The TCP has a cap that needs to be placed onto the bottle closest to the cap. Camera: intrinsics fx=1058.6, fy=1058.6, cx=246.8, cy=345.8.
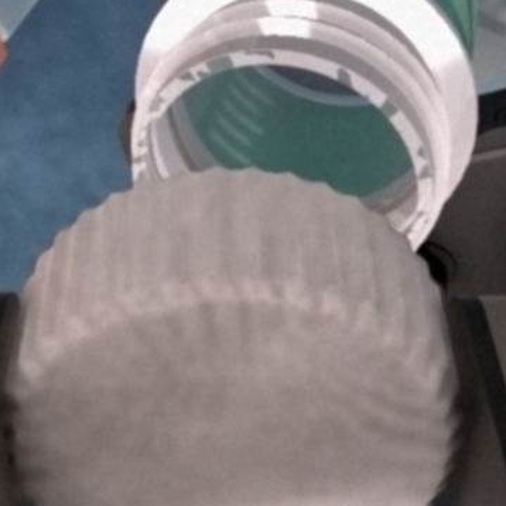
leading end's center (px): [231, 341]
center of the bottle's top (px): [279, 191]
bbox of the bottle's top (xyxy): [131, 50, 433, 307]
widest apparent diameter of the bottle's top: 306 px
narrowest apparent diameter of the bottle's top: 252 px
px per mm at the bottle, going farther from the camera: 8.3
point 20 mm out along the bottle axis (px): [240, 322]
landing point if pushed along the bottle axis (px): [270, 211]
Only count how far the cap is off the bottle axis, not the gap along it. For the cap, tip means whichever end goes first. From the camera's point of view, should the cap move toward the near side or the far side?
Toward the near side.
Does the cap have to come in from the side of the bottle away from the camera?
Yes
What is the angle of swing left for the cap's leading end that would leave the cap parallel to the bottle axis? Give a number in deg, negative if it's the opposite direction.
-11
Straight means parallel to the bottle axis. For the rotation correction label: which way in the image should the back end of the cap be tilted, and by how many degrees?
Left, 11°
